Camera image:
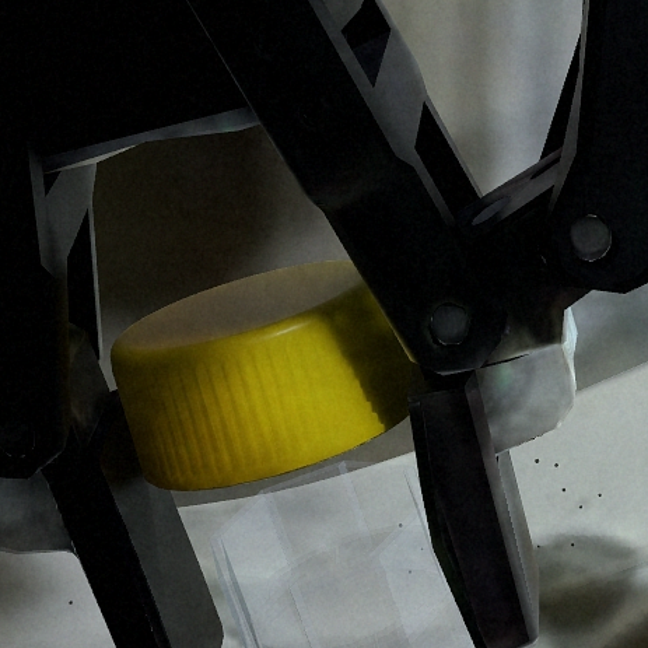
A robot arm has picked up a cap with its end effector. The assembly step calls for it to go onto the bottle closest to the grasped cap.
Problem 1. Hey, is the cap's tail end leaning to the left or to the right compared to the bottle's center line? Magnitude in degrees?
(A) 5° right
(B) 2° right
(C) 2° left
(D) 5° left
B
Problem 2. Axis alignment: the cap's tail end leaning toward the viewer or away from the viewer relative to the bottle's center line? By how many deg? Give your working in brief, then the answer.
If it were straight, the cap would be seen about 65° from end-on
It's seen about 75° from end-on
Its tail end leans 75 - 65 = 10° away from the viewer, so its lower end points toward the viewer
Final answer: away, 10°
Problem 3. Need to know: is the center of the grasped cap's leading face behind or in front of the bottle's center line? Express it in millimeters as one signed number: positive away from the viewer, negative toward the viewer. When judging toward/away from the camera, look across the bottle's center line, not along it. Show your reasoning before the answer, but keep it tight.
Lower end at (284, 433), bottle at (318, 520)
Gap along the axis ≈ 14.6 mm
Pushed straight on, it lands at (319, 534)
Its miss has a component of 13.9 px toward the viewer
Scale that way ≈ 3.74 px/mm
Offset = 13.9 / 3.74 = 3.7 mm
Final answer: -3.7
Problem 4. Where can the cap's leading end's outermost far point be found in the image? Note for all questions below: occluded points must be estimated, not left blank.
(271, 400)
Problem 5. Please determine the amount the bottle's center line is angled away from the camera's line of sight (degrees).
63°
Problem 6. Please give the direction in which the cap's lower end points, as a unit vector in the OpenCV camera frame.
[0.25, 0.94, 0.22]
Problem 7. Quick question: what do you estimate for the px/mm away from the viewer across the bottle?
3.7
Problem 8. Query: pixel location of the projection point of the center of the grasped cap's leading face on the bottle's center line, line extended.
(283, 420)
